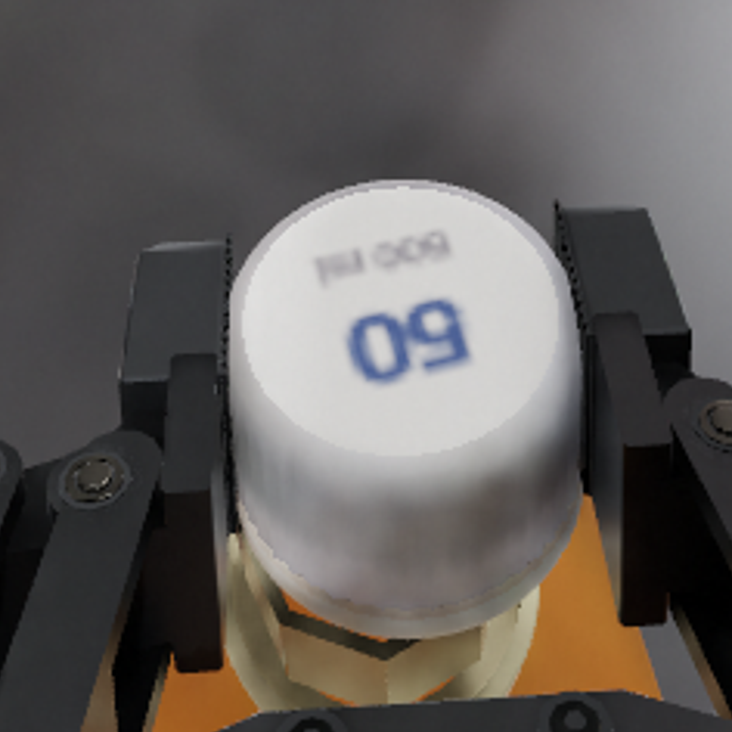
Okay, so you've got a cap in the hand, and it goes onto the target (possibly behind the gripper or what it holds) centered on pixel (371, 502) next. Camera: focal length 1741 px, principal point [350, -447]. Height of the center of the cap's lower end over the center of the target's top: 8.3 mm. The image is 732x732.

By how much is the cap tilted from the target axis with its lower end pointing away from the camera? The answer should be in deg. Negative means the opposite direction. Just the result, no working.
-15

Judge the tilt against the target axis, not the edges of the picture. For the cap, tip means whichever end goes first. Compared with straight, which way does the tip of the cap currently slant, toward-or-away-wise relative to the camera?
Toward the camera

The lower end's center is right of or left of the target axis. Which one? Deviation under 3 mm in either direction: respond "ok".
right

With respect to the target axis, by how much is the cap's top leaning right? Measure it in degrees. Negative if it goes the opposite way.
0
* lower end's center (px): [408, 464]
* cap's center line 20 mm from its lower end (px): [400, 316]
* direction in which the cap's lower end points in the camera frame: [0.05, 0.89, 0.46]
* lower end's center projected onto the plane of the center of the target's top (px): [409, 497]
